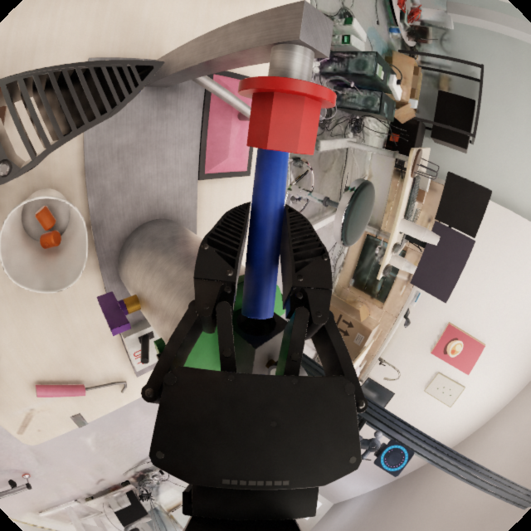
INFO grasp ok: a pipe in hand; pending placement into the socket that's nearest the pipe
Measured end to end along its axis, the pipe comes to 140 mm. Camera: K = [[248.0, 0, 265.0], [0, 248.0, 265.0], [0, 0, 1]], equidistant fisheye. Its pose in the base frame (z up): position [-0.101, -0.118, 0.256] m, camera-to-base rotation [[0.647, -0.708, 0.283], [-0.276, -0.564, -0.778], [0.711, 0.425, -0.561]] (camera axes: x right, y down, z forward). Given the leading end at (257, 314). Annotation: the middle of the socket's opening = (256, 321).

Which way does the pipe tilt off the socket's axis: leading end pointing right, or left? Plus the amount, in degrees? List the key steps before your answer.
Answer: Leading end at (257, 314)
50 mm back along its center line: (263, 243)
If it were straight, that would be at (265, 251)
The difference has a component of 3.5 px left
At about 1.58 px/mm, that's 3.5 / 1.58 = 2.2 mm
Its back end leans asin(2.2 / 50) = 3° that way, so its leading end points right
So: right, 3 degrees

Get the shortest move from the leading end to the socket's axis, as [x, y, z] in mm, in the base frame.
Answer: [3.0, -1.9, -2.7]

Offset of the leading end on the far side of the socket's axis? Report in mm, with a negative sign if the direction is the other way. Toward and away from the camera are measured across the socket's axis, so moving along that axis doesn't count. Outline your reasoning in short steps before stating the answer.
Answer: Leading end at (257, 314), socket at (256, 321)
Gap along the axis ≈ 11.0 mm
Pushed straight in, it lands at (255, 325)
Its miss has a component of 4.2 px to the near side
Scale that way ≈ 0.94 px/mm
Offset = 4.2 / 0.94 = 4.5 mm
So: -4.5

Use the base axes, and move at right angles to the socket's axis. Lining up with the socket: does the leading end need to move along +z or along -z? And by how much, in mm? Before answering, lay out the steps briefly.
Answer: Move right ≈ 0.2 mm, along [0.54, -0.36, 0.76]
Move to the far side ≈ 4.5 mm, along [0.64, -0.41, -0.65]
z: 0.2 × 0.76 + 4.5 × -0.65 = -2.8 mm
So: -z, 2.8 mm

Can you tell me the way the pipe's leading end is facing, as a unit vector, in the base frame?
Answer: [-0.74, -0.59, 0.31]

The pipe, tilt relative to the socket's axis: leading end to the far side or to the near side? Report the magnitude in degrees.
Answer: near side, 26 degrees

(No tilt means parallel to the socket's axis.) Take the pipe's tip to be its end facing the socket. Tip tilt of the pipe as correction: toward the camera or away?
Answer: As correction, the tip should be tilted 26° away from the camera.
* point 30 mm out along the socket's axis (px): (260, 289)
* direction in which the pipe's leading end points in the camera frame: [-0.10, 0.99, 0.07]
